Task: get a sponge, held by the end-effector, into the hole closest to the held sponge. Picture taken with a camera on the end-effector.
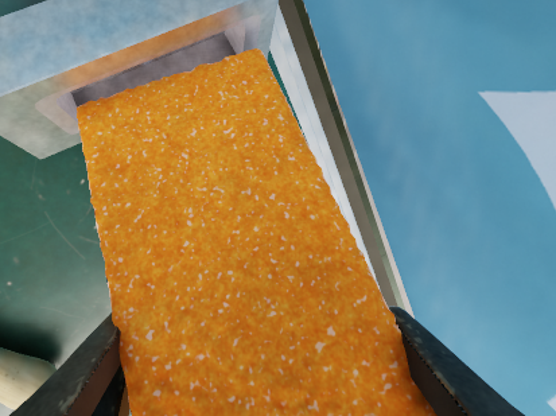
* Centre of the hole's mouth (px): [159, 77]
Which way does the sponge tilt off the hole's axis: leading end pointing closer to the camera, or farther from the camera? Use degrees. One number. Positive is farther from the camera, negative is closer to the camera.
5
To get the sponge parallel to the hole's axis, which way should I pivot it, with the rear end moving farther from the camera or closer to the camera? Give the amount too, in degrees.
Farther, 5°
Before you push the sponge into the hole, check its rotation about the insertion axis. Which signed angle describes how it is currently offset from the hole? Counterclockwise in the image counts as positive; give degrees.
+2°
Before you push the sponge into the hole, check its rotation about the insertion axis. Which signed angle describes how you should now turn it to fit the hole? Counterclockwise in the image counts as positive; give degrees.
-2°
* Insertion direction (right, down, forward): [-0.43, -0.85, 0.30]
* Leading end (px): [174, 90]
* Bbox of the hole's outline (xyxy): [51, 21, 245, 128]
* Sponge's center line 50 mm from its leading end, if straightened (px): [232, 209]
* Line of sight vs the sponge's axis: 54°
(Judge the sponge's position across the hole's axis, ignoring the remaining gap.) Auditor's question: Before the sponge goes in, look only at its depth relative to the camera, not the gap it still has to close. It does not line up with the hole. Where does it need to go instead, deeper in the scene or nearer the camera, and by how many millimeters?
Nearer the camera, 2.6 mm
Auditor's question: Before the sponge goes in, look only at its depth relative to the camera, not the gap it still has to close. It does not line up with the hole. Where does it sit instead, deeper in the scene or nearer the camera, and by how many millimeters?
Deeper in the scene, 2.6 mm
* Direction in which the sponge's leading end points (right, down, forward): [-0.32, -0.87, 0.38]
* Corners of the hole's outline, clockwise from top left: [51, 98], [245, 21], [242, 61], [81, 128]
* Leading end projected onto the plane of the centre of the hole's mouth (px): [168, 77]
